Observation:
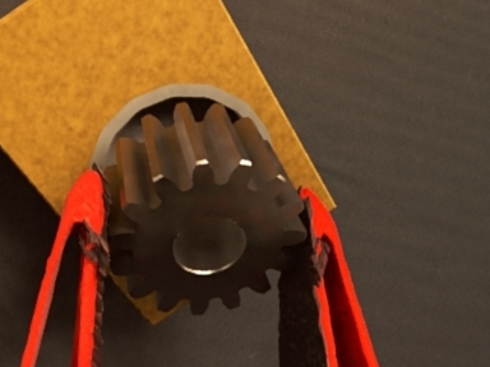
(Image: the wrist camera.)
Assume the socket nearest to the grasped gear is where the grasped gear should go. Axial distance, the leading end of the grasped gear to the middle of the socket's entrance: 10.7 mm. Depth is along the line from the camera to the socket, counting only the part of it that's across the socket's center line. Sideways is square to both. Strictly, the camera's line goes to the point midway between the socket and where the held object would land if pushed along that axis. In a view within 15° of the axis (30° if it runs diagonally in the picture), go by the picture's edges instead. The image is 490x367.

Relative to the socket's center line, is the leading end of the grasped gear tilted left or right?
right
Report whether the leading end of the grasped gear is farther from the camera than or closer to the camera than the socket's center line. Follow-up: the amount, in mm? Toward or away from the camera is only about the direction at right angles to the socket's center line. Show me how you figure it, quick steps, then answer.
Leading end at (189, 178), socket at (185, 176)
Gap along the axis ≈ 10.7 mm
Pushed straight in, it lands at (182, 163)
Its miss has a component of 12.9 px closer to the camera
Scale that way ≈ 3.43 px/mm
Offset = 12.9 / 3.43 = 3.8 mm
=> closer, 3.8 mm
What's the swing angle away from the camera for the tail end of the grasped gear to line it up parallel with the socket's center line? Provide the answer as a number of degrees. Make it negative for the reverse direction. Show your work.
If it were straight, the grasped gear would be seen about 24° from end-on
It's seen about 35° from end-on
Its tail end leans 35 - 24 = 11° farther from the camera, so its leading end points closer to the camera
=> -11
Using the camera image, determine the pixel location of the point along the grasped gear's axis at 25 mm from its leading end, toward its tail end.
(209, 244)
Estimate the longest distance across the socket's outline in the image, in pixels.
165 px
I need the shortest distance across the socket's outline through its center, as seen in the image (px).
149 px
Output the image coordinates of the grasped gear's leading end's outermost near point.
(152, 110)
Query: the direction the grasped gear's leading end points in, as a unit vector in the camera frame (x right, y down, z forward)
[-0.16, -0.55, 0.82]
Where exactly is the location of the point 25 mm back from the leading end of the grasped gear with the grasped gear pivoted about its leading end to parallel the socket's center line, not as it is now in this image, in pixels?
(213, 222)
